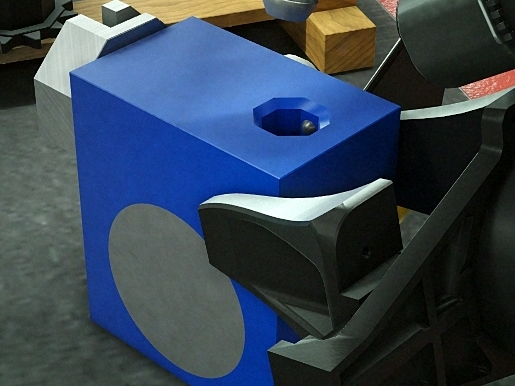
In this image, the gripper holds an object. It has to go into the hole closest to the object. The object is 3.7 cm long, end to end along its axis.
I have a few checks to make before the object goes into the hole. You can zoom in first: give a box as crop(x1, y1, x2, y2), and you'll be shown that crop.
crop(170, 0, 420, 250)
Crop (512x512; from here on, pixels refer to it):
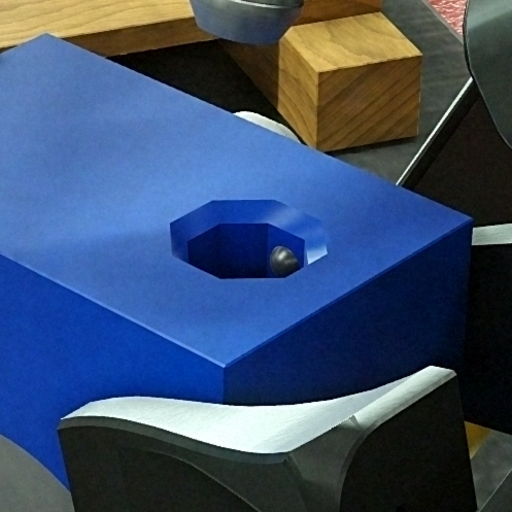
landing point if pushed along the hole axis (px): (234,244)
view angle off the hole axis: 60°
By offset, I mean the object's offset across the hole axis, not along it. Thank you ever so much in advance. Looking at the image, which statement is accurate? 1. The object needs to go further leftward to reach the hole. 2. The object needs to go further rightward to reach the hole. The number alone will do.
2
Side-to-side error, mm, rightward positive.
-2 mm
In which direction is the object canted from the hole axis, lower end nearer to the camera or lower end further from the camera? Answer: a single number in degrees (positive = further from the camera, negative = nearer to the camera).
-14
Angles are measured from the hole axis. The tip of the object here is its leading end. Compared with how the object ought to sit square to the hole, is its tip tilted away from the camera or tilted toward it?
Toward it
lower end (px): (237,33)
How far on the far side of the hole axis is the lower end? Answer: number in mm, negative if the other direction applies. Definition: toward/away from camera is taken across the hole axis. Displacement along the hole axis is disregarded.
-2
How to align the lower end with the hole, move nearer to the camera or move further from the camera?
further
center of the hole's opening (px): (248,238)
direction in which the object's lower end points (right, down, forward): [-0.19, 0.92, 0.34]
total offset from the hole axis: 3 mm
